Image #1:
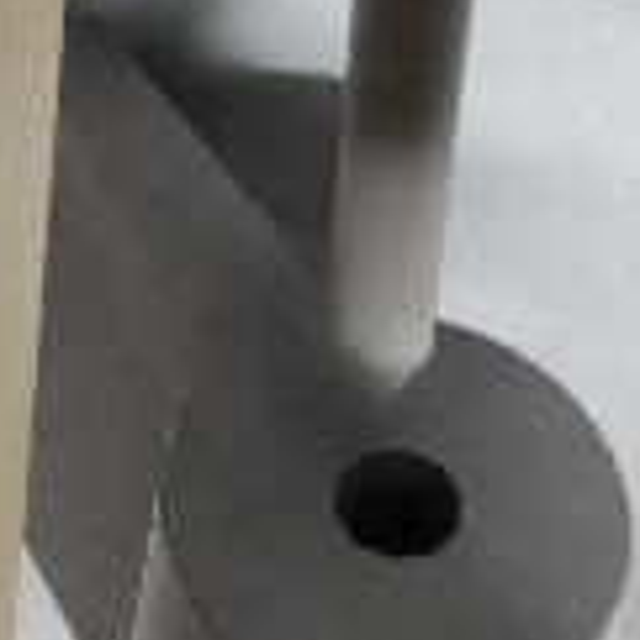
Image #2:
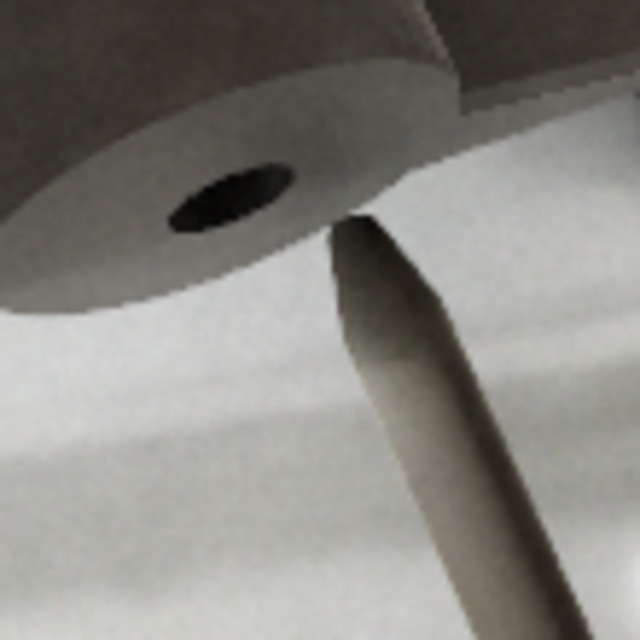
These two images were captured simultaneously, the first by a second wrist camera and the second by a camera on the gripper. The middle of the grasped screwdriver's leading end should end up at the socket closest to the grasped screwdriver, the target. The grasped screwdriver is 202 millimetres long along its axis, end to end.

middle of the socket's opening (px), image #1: [398, 503]
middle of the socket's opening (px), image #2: [233, 199]
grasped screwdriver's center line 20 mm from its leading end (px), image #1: [392, 230]
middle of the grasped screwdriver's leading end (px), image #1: [375, 376]
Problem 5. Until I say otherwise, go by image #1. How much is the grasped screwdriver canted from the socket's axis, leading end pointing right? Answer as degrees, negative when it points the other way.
2
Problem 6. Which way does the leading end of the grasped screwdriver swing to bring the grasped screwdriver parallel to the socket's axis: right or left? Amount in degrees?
2° left
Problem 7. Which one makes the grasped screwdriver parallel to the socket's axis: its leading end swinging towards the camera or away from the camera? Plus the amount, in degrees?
16° towards
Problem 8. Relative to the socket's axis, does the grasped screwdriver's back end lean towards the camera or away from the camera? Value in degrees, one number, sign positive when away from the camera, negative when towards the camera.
-16
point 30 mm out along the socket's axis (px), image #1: [474, 163]
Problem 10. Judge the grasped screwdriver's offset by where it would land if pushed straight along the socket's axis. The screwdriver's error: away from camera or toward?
Away from the camera.
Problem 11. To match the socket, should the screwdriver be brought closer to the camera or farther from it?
Closer
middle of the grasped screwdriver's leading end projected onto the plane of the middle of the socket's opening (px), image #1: [368, 406]
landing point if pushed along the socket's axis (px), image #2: [328, 184]
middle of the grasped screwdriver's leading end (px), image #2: [352, 229]
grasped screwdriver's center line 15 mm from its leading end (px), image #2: [451, 454]
